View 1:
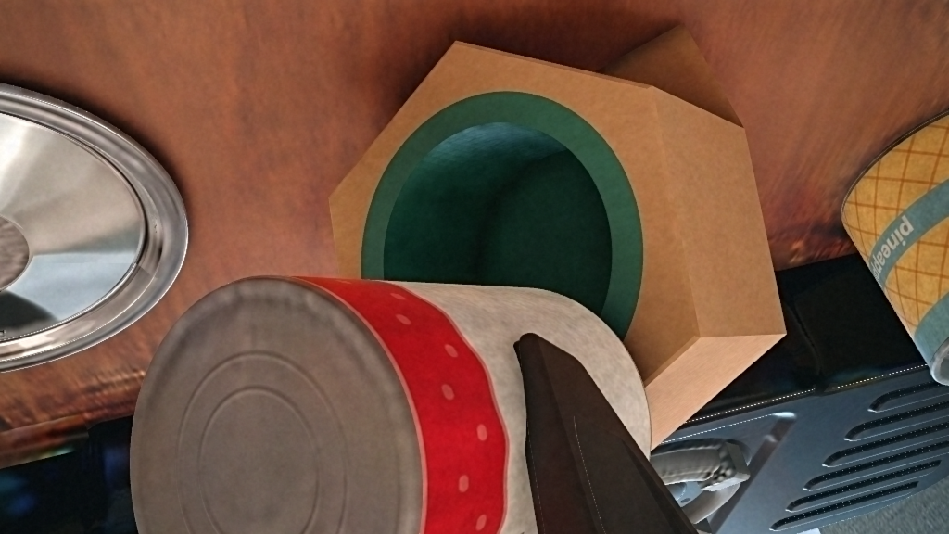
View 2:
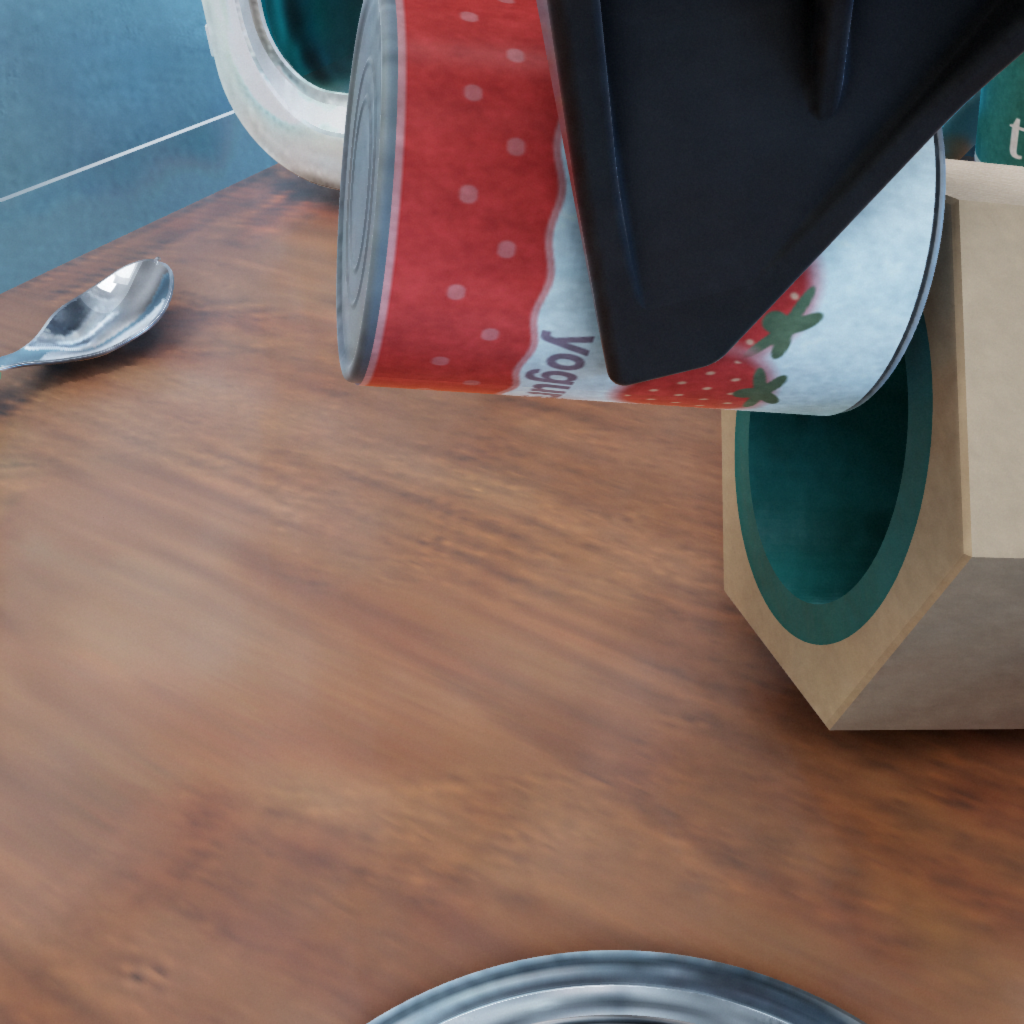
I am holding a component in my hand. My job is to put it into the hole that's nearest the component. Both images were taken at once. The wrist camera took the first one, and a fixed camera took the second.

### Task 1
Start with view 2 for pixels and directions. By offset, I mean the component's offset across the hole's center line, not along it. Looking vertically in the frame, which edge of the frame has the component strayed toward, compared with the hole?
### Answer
The top edge

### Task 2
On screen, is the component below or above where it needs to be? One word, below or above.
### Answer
above

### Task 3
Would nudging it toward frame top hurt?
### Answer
Yes

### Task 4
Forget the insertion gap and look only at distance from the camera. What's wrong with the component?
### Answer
Too close to the camera.

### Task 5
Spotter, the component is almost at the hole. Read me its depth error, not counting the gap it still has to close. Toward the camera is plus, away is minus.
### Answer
+16.5 mm
